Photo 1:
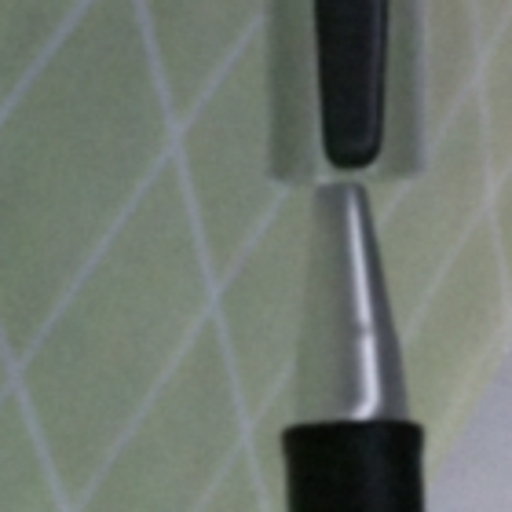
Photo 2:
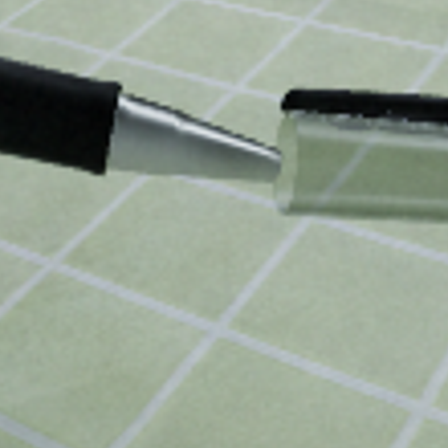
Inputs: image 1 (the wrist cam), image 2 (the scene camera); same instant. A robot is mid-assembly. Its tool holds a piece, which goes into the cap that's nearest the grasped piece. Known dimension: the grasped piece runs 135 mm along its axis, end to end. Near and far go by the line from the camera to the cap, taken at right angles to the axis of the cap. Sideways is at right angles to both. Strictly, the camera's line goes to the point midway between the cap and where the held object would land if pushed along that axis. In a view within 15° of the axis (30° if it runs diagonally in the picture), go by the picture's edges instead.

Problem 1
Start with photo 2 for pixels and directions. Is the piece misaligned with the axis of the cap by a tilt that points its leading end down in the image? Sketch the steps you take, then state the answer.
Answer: Leading end at (279, 167)
20 mm back along its center line: (60, 118)
If it were straight, that would be at (56, 151)
The difference has a component of 33.0 px up in the image
At about 11.52 px/mm, that's 33.0 / 11.52 = 2.9 mm
Its rear end leans asin(2.9 / 20) = 8° that way, so its leading end points down in the image
=> Yes
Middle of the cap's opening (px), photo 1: (345, 179)
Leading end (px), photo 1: (339, 187)
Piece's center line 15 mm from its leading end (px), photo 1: (350, 421)
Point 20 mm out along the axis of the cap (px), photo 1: (348, 493)
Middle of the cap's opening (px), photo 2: (284, 163)
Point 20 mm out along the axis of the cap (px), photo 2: (61, 147)
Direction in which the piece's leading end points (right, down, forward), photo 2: [0.95, 0.18, 0.24]
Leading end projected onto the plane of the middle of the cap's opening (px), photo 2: (284, 167)
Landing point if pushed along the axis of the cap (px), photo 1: (339, 179)

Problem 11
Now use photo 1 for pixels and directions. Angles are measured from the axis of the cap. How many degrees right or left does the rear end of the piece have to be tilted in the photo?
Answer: 2° left.

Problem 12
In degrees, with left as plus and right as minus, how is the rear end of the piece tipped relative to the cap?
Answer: -2°
